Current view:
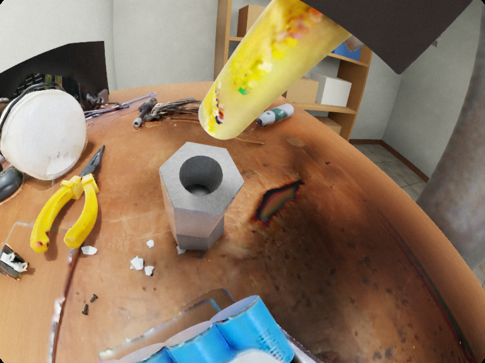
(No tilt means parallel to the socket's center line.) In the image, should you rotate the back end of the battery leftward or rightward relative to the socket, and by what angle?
Leftward, 14°
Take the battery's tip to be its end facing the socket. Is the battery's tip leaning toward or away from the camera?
It's leaning away from the camera.
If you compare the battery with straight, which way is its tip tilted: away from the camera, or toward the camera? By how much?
Away from the camera, 7 degrees
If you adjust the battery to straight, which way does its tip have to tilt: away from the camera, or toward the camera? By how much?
Toward the camera, 7 degrees
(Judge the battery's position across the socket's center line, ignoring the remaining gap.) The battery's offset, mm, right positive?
1.6 mm
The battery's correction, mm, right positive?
-1.6 mm
